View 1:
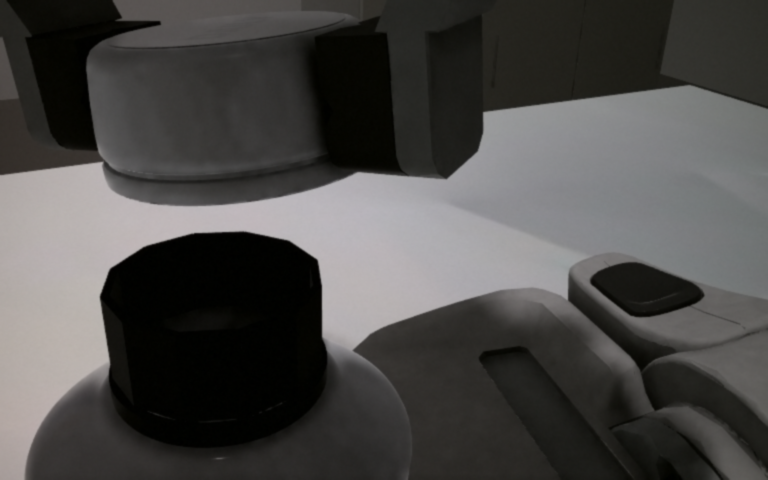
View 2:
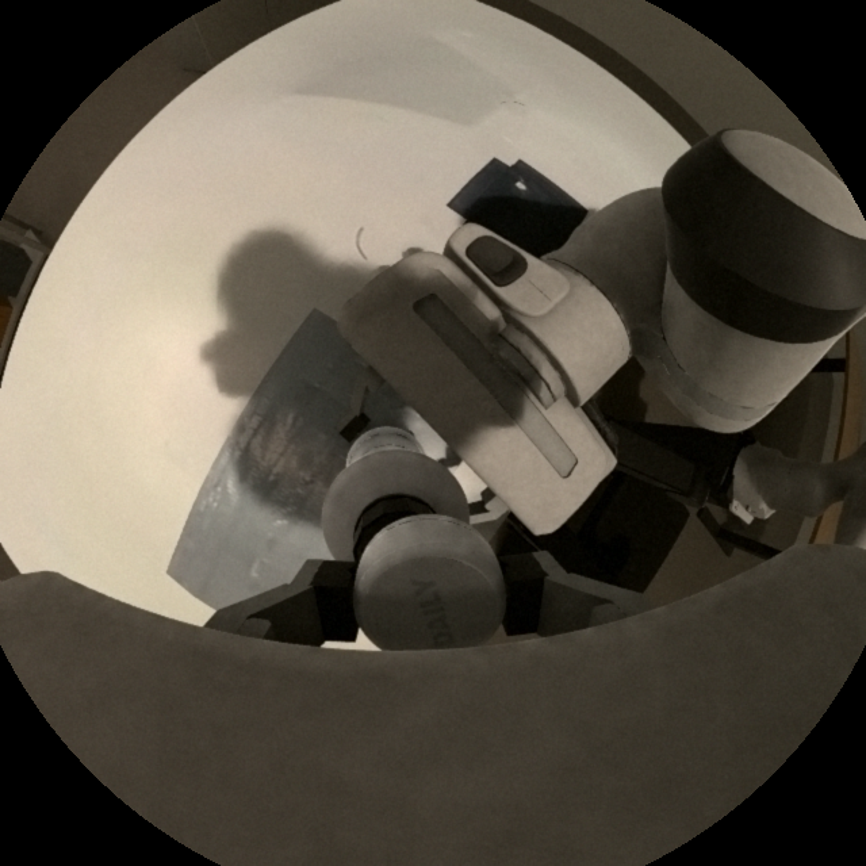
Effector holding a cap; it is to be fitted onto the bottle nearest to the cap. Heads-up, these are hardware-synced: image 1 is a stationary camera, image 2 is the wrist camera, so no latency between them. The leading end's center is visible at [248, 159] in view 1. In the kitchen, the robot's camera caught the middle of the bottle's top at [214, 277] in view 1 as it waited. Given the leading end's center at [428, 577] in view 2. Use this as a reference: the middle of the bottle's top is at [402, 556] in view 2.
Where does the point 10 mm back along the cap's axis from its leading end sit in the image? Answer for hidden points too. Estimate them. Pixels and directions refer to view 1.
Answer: [238, 91]

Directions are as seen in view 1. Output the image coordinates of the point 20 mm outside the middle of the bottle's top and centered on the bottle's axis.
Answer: [205, 158]

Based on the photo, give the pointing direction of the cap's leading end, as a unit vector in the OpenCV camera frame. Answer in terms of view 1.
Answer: [0.08, 0.92, 0.39]

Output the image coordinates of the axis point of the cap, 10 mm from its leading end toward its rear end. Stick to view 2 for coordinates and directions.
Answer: [429, 595]

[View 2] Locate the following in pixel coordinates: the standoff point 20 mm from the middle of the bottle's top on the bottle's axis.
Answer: [408, 585]

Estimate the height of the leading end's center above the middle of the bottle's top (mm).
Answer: 20.3

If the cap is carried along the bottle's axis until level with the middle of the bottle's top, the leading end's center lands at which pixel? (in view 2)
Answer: [419, 548]

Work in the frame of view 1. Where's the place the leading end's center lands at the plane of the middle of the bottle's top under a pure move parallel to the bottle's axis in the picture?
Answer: [255, 279]

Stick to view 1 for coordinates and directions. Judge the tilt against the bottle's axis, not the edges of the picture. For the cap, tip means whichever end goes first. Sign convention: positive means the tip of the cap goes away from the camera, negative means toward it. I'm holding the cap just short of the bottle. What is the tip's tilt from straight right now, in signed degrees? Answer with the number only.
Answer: -5

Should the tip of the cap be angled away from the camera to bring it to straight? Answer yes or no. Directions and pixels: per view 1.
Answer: yes

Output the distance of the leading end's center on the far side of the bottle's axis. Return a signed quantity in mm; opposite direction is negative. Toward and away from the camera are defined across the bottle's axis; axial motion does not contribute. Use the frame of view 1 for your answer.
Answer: -1.8

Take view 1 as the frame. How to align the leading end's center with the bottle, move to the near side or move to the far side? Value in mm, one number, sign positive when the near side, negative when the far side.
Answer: -1.8

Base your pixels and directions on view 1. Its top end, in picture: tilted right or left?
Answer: left

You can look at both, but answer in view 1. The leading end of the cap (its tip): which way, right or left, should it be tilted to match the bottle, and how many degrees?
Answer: Left, 6°

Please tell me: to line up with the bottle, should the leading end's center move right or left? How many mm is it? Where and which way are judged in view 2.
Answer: 6.4 mm left

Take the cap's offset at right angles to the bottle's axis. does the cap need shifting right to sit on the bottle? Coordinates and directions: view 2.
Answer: no
